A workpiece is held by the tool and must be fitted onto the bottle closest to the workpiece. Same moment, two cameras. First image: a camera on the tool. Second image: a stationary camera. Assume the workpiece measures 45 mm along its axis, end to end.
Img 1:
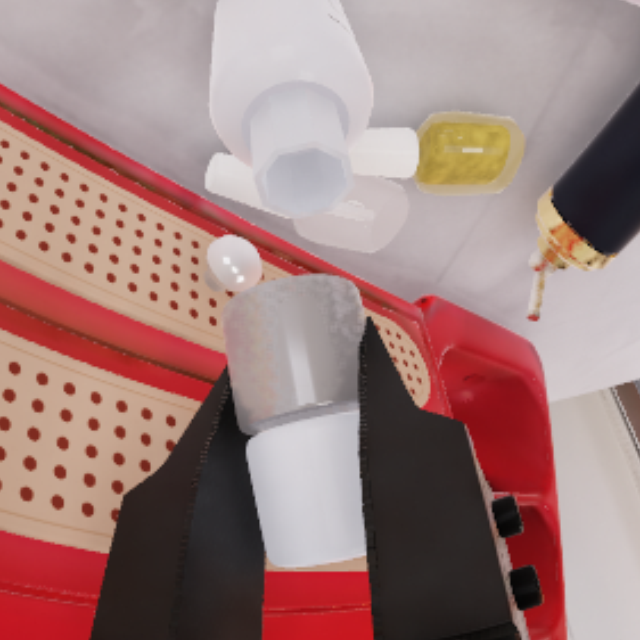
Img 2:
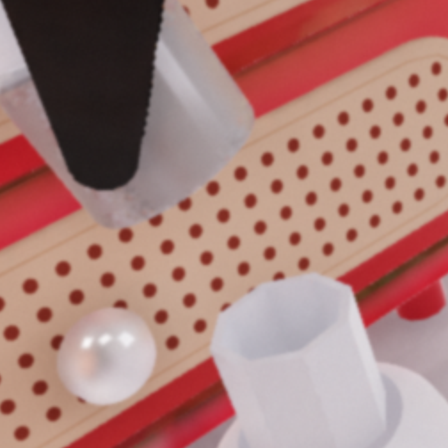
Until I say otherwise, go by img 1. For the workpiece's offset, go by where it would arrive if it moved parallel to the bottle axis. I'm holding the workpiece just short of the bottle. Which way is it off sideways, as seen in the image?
Left.
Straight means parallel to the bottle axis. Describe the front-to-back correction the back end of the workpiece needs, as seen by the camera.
Leaning toward the camera
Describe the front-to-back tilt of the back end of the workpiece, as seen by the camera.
Leaning away from the camera
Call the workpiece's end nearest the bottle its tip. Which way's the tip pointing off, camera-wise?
Toward the camera.
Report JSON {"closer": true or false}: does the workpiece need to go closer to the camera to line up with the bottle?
{"closer": true}
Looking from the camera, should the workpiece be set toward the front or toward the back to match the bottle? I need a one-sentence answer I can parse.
It should be set toward the front.
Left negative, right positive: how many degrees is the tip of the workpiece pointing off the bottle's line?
-3.7°
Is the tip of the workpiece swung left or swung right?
It's swung left.
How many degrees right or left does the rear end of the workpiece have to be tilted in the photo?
3.7° left.
